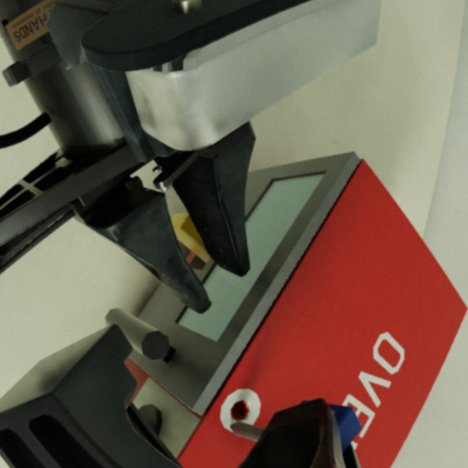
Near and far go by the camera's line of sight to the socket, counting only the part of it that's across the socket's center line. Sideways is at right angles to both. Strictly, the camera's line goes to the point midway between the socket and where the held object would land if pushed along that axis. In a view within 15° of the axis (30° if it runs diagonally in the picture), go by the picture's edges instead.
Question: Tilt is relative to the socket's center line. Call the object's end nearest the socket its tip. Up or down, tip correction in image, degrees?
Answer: Up 11°
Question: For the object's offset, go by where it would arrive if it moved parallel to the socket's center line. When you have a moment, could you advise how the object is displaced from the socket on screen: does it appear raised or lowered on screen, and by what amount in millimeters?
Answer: Lowered, 8 mm
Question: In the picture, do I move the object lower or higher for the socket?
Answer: Move it higher in the picture.
